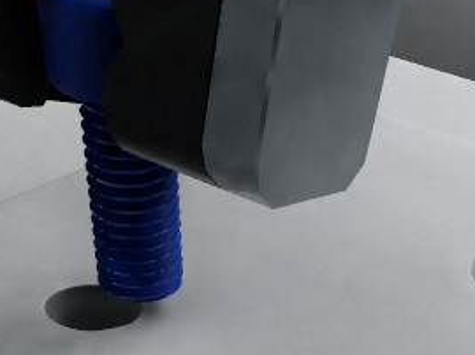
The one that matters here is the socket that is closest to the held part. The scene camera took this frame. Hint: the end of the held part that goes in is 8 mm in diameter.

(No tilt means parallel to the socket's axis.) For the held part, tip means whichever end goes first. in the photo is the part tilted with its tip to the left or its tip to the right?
right
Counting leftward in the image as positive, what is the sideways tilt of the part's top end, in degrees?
3°
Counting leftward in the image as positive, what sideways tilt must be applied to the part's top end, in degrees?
-3°
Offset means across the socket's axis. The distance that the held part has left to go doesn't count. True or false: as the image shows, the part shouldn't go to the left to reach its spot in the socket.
False
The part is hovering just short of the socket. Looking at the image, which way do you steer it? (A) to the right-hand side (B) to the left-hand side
B
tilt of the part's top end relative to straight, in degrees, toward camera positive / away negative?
+5°
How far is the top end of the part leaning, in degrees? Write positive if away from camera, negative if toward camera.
-5°
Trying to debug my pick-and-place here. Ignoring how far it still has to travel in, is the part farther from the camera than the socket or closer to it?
Farther
